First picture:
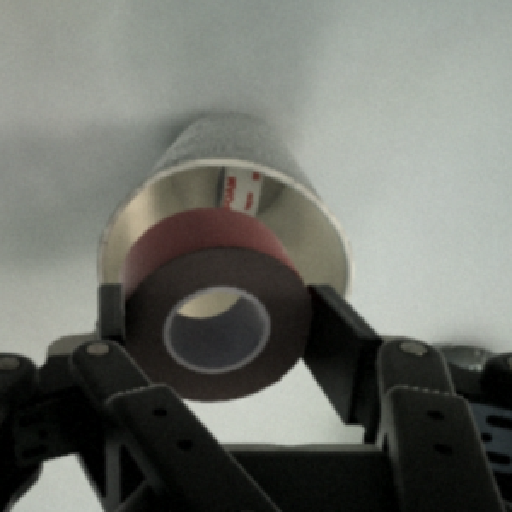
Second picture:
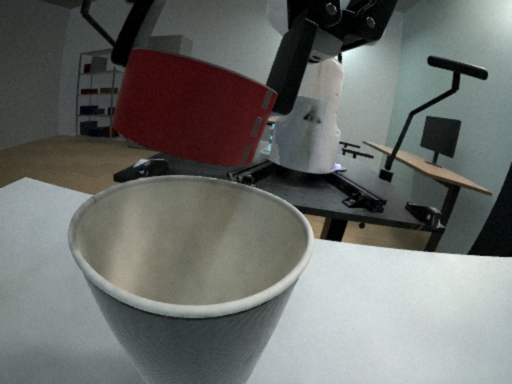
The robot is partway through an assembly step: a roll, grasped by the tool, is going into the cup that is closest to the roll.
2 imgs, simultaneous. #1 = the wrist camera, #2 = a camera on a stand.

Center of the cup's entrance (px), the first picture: x=218, y=277
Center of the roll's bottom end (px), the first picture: x=203, y=284
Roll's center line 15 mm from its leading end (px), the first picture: x=211, y=311
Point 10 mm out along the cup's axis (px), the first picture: x=216, y=290
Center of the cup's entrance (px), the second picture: x=191, y=215
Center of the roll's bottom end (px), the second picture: x=183, y=137
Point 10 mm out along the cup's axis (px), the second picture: x=192, y=189
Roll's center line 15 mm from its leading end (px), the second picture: x=196, y=97
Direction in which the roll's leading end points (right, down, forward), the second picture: [-0.35, 0.88, 0.33]
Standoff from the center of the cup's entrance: 26.0 mm
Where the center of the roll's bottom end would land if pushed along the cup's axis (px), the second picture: x=180, y=203
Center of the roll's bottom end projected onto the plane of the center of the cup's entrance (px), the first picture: x=208, y=250

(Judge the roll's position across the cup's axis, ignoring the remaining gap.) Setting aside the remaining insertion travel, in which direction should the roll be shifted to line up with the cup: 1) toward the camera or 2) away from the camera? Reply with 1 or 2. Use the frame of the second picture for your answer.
1

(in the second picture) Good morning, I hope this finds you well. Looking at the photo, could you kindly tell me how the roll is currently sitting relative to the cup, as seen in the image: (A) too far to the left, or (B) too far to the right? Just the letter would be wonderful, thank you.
A

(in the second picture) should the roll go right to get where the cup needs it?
yes

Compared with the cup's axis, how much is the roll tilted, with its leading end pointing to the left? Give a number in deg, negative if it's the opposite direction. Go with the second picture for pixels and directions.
12.1
